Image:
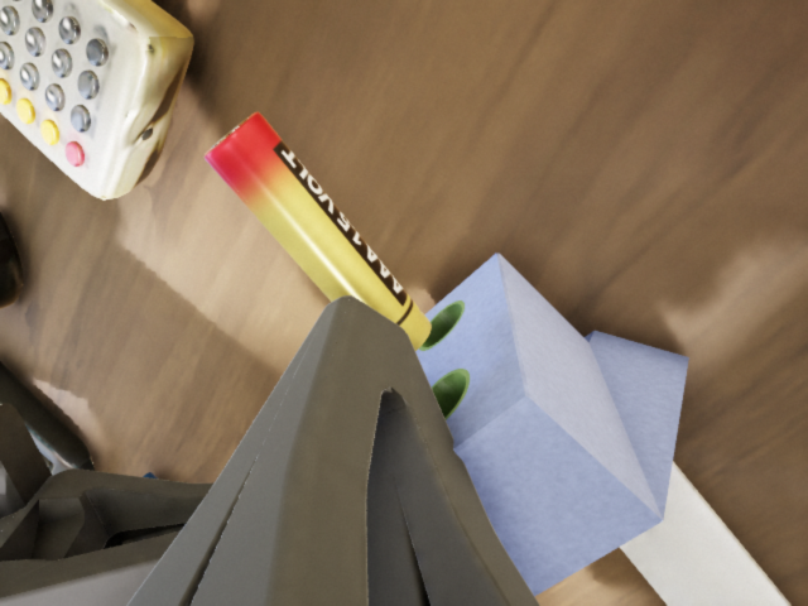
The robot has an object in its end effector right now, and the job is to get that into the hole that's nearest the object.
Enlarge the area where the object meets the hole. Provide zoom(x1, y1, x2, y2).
zoom(200, 180, 550, 530)
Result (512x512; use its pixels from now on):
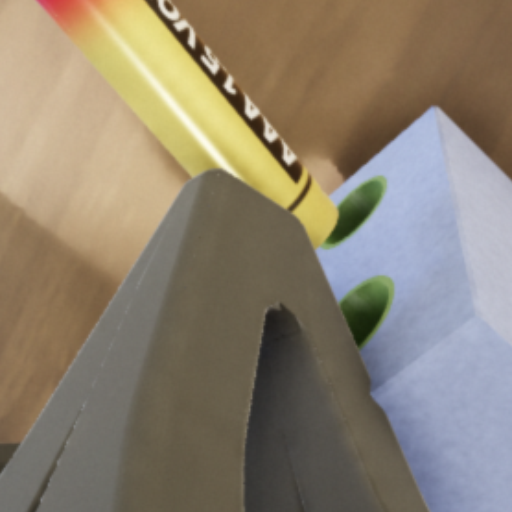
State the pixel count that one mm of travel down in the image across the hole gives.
8.9
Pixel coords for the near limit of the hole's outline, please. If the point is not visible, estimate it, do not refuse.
(367, 337)
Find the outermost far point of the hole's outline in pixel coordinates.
(336, 307)
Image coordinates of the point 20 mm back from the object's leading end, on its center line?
(200, 114)
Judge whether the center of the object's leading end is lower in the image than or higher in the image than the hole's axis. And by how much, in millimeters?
3.6 mm higher
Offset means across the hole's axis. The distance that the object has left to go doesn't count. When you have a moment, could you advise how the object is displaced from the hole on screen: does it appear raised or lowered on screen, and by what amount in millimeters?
Raised, 3.6 mm
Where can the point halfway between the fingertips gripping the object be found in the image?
(246, 195)
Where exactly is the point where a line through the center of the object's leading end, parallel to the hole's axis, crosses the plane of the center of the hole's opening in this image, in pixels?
(357, 285)
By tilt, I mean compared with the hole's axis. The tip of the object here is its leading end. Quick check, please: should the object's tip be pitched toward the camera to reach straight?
Yes
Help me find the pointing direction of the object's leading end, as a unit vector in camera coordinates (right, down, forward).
[0.59, 0.71, 0.39]
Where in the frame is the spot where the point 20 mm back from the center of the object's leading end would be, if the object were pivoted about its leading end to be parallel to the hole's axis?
(179, 127)
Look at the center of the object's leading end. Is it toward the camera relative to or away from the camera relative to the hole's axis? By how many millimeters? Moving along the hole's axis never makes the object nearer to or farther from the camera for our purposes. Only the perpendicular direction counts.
5.4 mm away
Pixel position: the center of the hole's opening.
(351, 321)
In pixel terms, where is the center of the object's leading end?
(308, 241)
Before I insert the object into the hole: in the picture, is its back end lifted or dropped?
Lifted
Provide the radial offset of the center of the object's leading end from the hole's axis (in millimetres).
6.5
